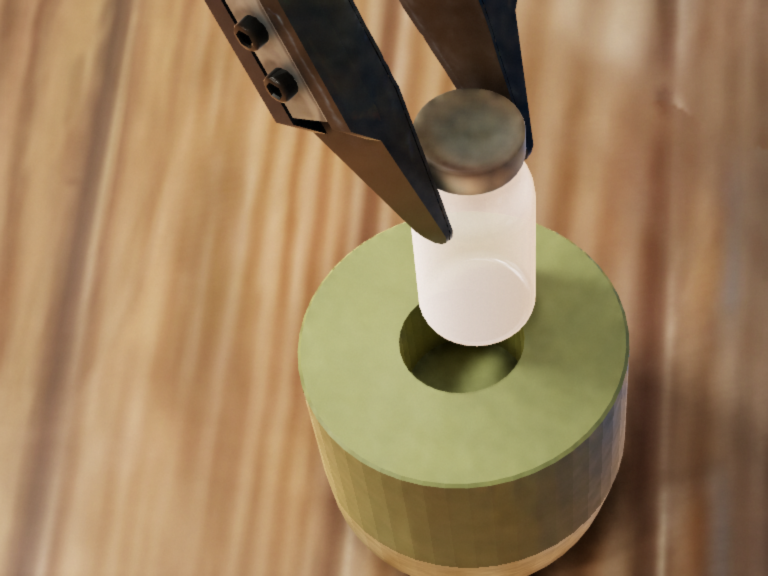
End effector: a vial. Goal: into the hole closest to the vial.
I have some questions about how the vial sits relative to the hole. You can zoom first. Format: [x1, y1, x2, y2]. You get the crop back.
[180, 70, 590, 480]
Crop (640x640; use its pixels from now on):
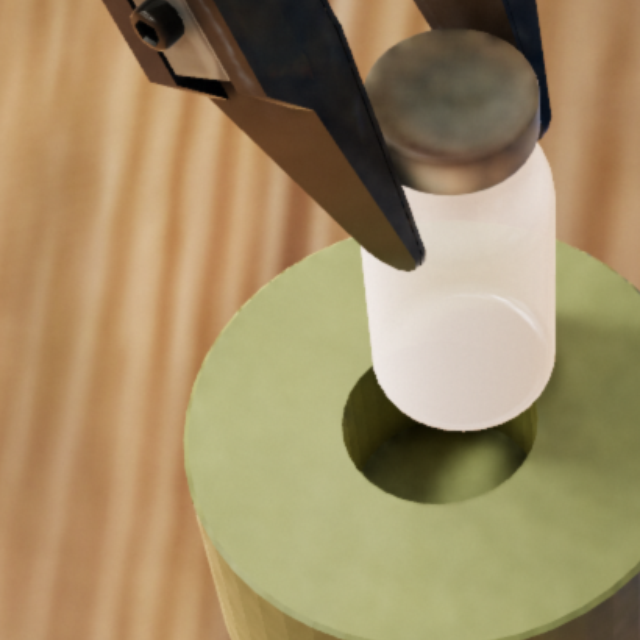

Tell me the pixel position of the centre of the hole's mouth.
(439, 420)

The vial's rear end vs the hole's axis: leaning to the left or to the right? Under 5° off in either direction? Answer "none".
none

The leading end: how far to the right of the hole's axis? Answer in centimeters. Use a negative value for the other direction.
0.38

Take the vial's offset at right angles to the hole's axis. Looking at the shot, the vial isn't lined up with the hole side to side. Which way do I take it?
Left

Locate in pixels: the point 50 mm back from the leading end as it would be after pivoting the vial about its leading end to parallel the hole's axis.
(440, 100)

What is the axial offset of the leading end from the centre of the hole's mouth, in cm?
0.28 cm

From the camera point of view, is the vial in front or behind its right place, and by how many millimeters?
Behind, 6.9 mm

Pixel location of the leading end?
(463, 361)

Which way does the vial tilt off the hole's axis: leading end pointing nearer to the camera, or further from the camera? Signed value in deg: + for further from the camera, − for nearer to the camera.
0.3

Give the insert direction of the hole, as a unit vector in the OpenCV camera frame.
[0.10, 0.58, 0.81]

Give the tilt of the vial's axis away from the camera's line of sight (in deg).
35.0°

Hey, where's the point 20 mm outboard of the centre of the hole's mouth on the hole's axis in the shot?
(429, 328)

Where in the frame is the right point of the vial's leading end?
(553, 353)

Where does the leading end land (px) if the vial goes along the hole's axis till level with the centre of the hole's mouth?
(465, 373)

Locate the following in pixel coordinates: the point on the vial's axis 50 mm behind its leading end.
(450, 101)

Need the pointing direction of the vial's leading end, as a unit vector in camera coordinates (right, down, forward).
[0.08, 0.58, 0.81]
